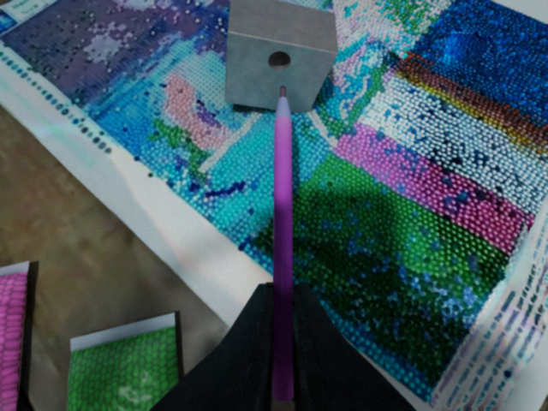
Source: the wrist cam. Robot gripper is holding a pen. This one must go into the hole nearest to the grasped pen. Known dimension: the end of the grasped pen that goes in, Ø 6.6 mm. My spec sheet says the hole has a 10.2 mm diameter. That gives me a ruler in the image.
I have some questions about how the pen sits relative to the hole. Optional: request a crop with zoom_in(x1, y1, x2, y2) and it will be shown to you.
zoom_in(200, 10, 350, 160)
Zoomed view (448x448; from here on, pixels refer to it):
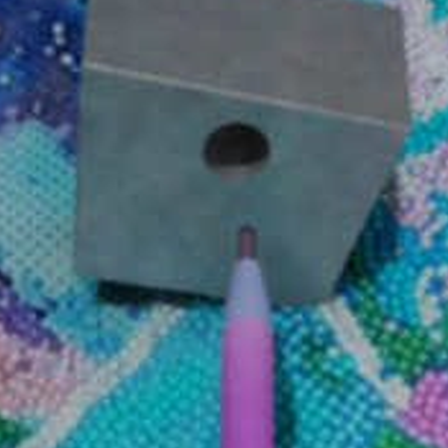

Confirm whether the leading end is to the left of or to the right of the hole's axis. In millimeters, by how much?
1.6 mm right

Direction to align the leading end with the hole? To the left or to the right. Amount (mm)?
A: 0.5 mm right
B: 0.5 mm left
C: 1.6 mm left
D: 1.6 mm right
C

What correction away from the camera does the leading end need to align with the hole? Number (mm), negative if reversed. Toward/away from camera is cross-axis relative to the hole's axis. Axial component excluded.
0.2

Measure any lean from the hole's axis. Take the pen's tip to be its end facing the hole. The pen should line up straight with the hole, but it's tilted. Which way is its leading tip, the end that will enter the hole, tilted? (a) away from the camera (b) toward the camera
b

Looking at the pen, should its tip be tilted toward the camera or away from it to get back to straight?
away

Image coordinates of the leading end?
(247, 230)

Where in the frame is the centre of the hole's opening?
(236, 152)

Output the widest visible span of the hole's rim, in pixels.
67

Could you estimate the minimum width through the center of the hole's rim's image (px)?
56

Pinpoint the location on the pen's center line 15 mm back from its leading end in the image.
(247, 322)

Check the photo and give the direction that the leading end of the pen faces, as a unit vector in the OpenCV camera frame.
[0.01, -0.97, 0.24]

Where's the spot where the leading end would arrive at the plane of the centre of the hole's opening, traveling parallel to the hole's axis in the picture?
(247, 151)
